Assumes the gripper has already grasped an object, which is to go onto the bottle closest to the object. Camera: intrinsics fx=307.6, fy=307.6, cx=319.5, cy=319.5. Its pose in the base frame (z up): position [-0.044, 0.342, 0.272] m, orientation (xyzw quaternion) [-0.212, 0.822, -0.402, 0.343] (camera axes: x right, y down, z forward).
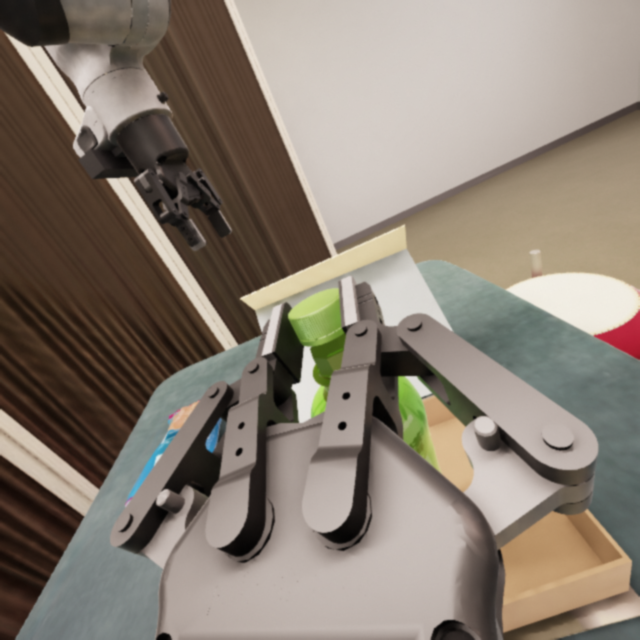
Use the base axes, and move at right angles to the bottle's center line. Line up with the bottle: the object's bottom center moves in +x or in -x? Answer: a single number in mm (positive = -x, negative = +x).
-4.4
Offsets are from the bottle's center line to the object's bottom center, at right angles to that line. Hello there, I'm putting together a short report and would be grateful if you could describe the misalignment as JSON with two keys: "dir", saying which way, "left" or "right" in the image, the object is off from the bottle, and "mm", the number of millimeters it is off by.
{"dir": "right", "mm": 1.8}
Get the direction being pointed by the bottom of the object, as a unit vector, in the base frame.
[-0.11, 0.06, -0.99]
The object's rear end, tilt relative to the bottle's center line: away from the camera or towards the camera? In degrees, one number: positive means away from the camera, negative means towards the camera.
7
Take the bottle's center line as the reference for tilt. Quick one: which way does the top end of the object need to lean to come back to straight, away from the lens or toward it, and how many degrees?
Toward the lens, 7°
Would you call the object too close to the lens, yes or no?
Yes
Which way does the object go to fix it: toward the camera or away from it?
Away from the camera, 4.1 mm.
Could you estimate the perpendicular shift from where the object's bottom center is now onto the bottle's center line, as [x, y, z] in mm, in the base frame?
[4.4, -0.9, 0.0]
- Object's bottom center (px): [327, 329]
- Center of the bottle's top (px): [330, 343]
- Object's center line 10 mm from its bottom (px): [319, 312]
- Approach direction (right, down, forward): [0.39, 0.81, 0.44]
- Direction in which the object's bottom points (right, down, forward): [0.43, 0.84, 0.33]
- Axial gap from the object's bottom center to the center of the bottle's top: 10.9 mm
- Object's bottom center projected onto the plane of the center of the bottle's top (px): [335, 345]
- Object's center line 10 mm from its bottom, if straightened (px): [320, 312]
